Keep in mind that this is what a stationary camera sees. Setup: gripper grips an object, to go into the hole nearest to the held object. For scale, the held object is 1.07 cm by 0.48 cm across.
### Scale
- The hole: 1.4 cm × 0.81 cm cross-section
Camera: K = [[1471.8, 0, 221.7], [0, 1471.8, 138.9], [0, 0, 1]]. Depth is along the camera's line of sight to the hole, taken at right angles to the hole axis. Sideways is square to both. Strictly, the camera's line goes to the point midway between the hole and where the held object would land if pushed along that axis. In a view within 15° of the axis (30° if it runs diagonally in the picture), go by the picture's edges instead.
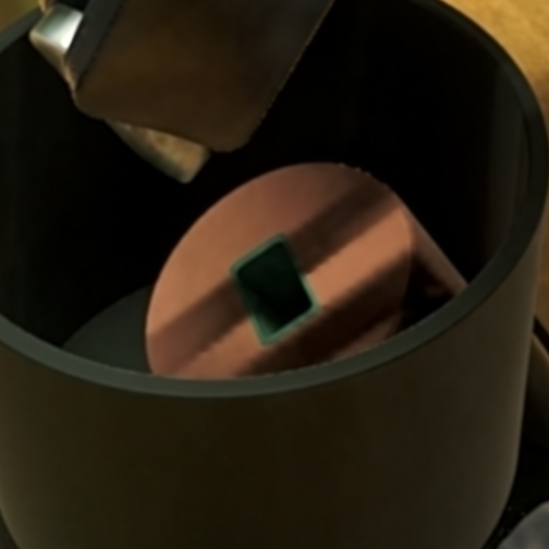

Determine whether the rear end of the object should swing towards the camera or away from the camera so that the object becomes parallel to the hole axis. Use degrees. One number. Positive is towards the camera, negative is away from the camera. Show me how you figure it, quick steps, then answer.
If it were straight, the object would be seen about 50° from end-on
It's seen about 50° from end-on
Its rear end leans 50 - 50 = 0°
=> 0
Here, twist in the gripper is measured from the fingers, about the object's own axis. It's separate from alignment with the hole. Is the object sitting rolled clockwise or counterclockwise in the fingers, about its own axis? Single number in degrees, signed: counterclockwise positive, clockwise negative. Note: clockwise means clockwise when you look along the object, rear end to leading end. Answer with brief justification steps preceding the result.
Across its leading end, its midline runs from (171, 177) to (196, 146)
Square in the fingers, that would run from (167, 173) to (200, 150)
So it's rolled about 24° counterclockwise
=> 24
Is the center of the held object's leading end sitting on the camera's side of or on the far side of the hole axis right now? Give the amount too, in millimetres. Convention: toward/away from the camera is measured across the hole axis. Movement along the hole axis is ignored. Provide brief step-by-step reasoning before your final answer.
Leading end at (183, 162), hole at (273, 288)
Gap along the axis ≈ 34.2 mm
Pushed straight in, it lands at (319, 307)
Its miss has a component of 46.0 px towards the camera
Scale that way ≈ 5.48 px/mm
Offset = 46.0 / 5.48 = 8.4 mm
=> camera's side, 8.4 mm
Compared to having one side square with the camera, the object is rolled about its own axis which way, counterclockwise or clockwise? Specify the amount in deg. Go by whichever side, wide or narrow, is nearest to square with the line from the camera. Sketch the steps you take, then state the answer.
Across its leading end, its midline runs from (171, 177) to (196, 146)
Square to the camera, that would run from (168, 176) to (198, 148)
So it's rolled about 13° counterclockwise
=> counterclockwise, 13 degrees
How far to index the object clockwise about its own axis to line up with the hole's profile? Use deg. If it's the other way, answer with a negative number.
25
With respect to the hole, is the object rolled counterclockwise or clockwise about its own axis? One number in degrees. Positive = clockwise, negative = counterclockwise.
-25
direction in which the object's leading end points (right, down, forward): [0.50, 0.58, 0.64]
